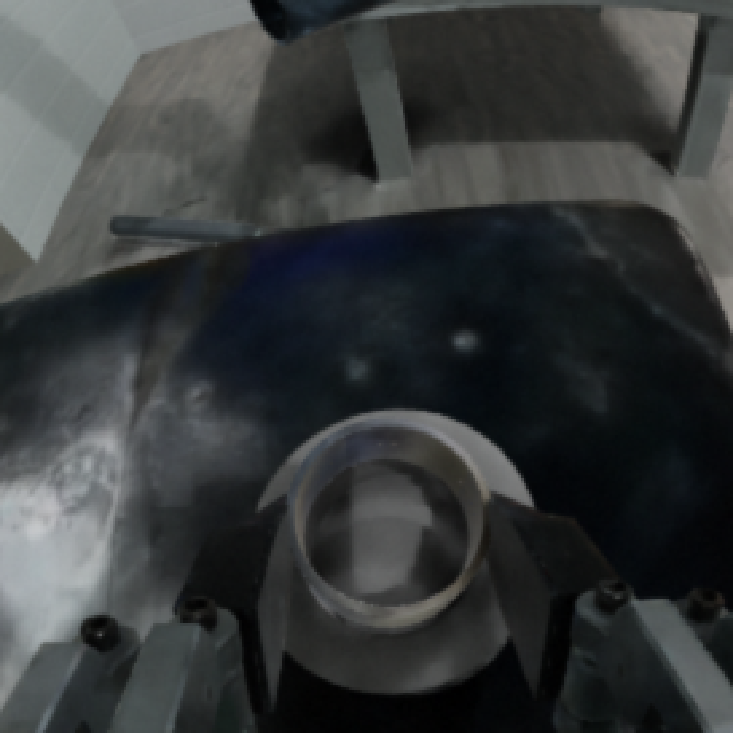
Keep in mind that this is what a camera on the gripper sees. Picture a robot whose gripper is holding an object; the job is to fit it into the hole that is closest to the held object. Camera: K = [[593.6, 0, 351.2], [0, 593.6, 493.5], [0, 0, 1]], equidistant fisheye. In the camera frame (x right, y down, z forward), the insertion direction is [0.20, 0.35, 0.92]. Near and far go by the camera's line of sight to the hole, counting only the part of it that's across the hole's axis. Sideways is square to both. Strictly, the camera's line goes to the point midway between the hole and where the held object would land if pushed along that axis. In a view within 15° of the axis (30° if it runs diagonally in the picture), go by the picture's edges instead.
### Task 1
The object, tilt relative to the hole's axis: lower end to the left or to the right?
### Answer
Left
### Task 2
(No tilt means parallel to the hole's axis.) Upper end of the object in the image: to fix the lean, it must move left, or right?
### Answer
left
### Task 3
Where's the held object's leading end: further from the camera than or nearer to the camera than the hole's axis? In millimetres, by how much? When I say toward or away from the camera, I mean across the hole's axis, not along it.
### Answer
0.3 mm nearer
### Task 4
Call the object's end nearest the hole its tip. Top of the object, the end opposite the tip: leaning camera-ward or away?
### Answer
Camera-ward
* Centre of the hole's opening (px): (389, 541)
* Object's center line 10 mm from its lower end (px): (388, 524)
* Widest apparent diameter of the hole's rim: 183 px
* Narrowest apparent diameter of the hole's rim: 174 px
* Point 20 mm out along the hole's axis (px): (375, 516)
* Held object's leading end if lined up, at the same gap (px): (385, 535)
